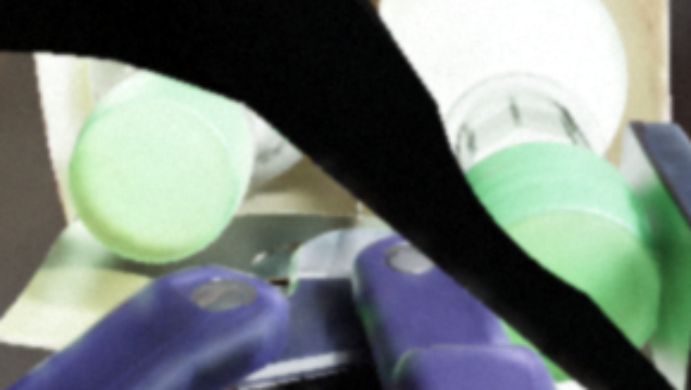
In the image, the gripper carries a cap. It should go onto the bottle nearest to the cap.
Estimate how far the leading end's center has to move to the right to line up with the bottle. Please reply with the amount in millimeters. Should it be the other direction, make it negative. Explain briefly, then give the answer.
Leading end at (537, 226), bottle at (530, 191)
Gap along the axis ≈ 15.0 mm
Pushed straight on, it lands at (527, 190)
Its miss has a component of 3.0 px to the left
Scale that way ≈ 7.27 px/mm
Offset = 3.0 / 7.27 = 0.4 mm
Final answer: 0.4

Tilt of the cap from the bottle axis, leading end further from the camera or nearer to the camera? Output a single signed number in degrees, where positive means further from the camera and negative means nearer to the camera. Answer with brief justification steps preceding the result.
If it were straight, the cap would be seen about 20° from end-on
It's seen about 30° from end-on
Its tail end leans 30 - 20 = 10° further from the camera, so its leading end points nearer to the camera
Final answer: -10
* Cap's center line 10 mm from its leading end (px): (549, 266)
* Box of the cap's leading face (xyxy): [437, 136, 638, 310]
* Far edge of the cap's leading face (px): (561, 308)
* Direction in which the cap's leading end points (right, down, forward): [0.00, -0.40, 0.92]
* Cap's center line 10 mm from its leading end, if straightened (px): (545, 253)
